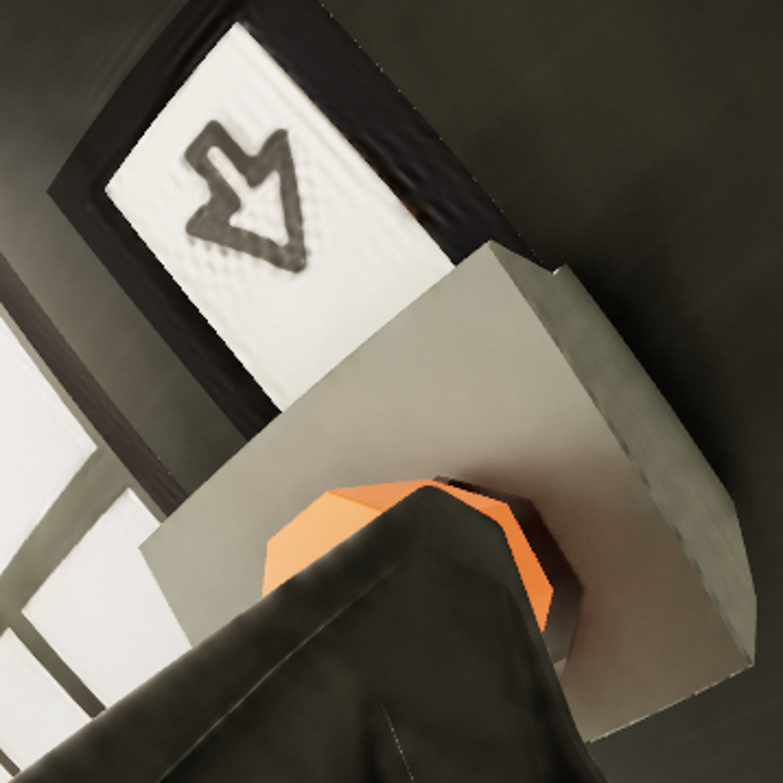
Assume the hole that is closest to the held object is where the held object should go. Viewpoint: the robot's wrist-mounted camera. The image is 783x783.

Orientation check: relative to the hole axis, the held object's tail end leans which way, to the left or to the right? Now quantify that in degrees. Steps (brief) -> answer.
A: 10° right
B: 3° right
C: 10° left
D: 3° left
Leading end at (447, 596)
10 mm back along its center line: (402, 612)
If it were straight, that would be at (413, 618)
The difference has a component of 12.2 px to the left
At about 7.37 px/mm, that's 12.2 / 7.37 = 1.7 mm
Its tail end leans asin(1.7 / 10) = 10° that way, so its leading end points to the right
=> C
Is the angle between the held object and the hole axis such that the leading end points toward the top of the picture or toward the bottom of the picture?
down
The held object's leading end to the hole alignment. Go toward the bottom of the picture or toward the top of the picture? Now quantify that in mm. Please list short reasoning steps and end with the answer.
Leading end at (447, 596), hole at (462, 599)
Gap along the axis ≈ 3.7 mm
Pushed straight in, it lands at (458, 589)
Its miss has a component of 9.5 px toward the top of the picture
Scale that way ≈ 6.92 px/mm
Offset = 9.5 / 6.92 = 1.4 mm
=> down, 1.4 mm
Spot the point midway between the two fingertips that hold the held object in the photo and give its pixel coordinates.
(359, 571)
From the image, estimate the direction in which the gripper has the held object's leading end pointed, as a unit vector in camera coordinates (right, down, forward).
[0.55, -0.12, 0.83]
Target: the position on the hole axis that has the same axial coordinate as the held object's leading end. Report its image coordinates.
(451, 606)
